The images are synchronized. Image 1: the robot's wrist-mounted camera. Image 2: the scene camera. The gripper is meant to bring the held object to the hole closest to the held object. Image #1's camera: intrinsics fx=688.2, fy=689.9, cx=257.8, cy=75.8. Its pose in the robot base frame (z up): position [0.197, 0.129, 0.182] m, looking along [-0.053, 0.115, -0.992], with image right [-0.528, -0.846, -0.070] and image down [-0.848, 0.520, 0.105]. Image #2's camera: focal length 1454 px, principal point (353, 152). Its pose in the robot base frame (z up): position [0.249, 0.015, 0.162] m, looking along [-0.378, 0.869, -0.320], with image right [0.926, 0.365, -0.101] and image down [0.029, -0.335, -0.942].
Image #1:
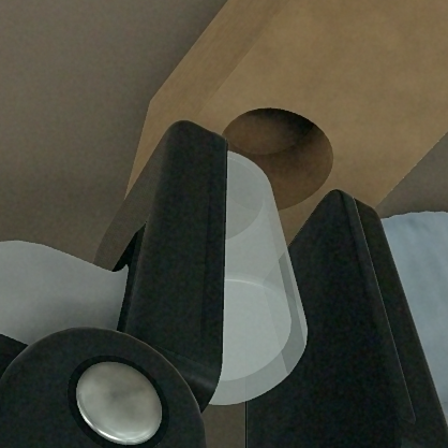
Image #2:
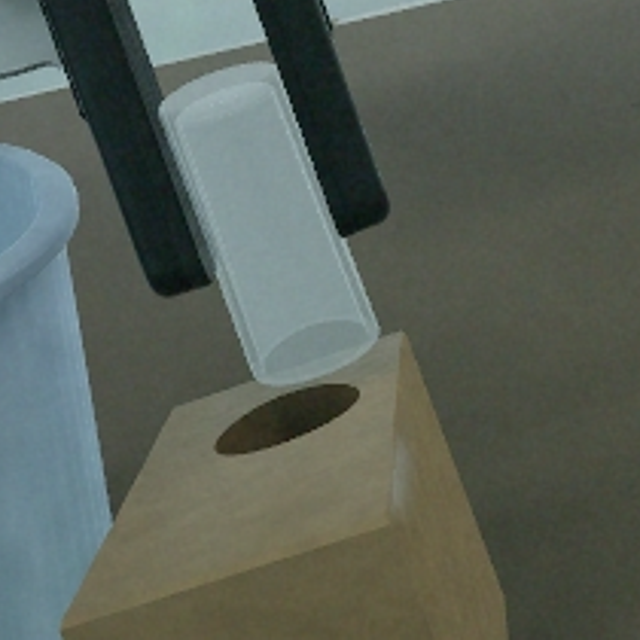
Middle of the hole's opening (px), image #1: (272, 161)
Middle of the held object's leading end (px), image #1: (216, 199)
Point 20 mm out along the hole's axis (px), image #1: (282, 241)
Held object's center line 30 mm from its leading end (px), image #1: (230, 317)
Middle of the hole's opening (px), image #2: (286, 417)
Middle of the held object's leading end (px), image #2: (315, 349)
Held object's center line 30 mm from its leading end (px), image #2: (230, 121)
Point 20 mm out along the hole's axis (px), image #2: (224, 256)
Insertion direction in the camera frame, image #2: [0.34, 0.93, 0.14]
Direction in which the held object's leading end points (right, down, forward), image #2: [0.31, 0.90, 0.31]
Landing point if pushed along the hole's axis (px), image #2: (328, 382)
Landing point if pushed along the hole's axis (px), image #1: (217, 183)

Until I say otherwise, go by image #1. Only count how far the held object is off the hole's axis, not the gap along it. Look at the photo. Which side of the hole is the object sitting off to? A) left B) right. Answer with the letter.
A

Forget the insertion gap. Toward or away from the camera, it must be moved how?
Toward the camera

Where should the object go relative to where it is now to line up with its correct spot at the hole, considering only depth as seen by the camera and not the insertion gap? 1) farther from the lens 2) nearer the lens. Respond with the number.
2

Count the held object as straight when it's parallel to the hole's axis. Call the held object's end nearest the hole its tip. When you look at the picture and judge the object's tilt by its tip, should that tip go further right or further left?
The tip should go further right.

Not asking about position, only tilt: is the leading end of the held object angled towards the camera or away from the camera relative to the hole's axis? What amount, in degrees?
Away, 9°

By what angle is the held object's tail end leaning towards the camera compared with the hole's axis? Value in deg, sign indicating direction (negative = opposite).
9
